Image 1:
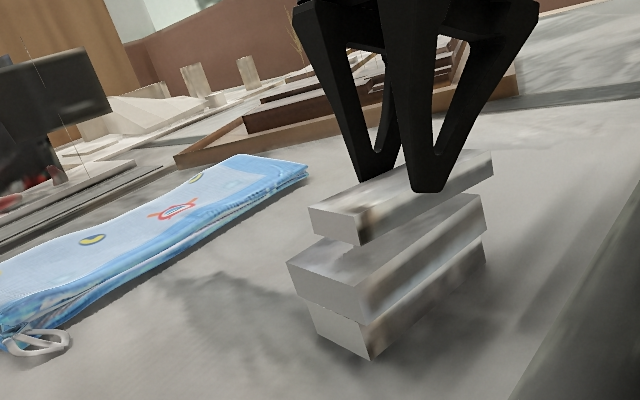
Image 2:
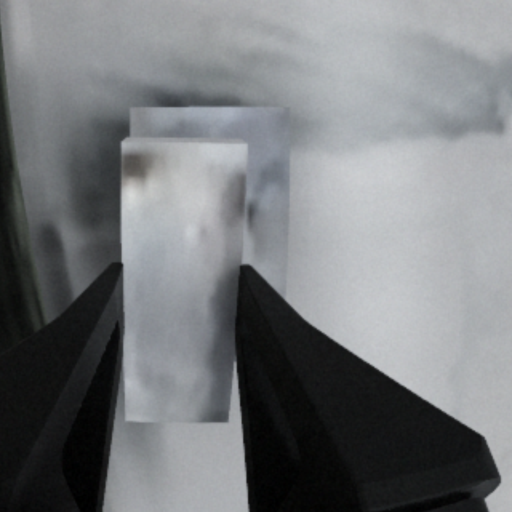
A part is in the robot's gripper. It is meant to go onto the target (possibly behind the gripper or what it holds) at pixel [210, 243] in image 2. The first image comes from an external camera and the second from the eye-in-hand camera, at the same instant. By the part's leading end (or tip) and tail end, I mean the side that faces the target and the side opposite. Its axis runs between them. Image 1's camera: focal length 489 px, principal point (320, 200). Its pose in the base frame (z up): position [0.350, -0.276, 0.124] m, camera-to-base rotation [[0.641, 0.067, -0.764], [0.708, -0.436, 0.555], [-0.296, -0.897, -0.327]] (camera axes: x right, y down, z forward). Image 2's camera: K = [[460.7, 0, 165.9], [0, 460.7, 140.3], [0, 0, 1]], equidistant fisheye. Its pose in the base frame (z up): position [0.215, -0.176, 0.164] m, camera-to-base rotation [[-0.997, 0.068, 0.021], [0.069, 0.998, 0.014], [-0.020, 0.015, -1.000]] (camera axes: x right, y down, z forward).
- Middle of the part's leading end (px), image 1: (407, 203)
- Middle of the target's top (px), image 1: (383, 228)
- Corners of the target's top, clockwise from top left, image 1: (284, 262), (403, 186), (481, 194), (353, 287)
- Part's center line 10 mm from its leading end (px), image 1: (403, 180)
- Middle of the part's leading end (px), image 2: (180, 284)
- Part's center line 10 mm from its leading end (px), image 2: (180, 299)
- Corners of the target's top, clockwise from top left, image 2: (128, 106), (291, 105), (282, 360), (133, 363)
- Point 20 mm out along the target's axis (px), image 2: (217, 262)
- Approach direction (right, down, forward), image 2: [0.02, -0.02, 1.00]
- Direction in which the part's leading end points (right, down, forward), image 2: [0.02, -0.10, 0.99]
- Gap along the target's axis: 8.5 mm
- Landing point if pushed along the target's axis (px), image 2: (180, 274)
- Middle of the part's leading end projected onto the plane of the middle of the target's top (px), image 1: (412, 220)

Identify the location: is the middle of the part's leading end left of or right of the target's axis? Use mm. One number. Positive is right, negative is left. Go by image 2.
-10.0

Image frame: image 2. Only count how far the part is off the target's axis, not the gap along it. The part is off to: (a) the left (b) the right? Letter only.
a

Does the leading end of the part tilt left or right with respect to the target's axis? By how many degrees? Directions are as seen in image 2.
Right, 1°

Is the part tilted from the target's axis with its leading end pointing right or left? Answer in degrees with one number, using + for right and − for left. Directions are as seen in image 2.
1

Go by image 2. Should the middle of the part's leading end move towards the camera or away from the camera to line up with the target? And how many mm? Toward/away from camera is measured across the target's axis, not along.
Towards, 8.0 mm

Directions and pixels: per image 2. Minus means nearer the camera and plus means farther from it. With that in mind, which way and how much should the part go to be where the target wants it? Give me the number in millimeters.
-8.0 mm

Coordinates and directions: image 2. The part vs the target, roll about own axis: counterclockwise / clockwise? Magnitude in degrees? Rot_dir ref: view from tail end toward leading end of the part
Clockwise, 1°

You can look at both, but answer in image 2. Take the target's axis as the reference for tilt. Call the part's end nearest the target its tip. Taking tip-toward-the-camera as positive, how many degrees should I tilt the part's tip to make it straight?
-5 degrees

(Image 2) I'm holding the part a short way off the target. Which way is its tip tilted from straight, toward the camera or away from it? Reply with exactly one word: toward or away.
toward

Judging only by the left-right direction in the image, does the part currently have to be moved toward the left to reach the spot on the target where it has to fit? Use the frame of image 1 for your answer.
Yes

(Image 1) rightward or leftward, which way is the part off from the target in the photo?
rightward
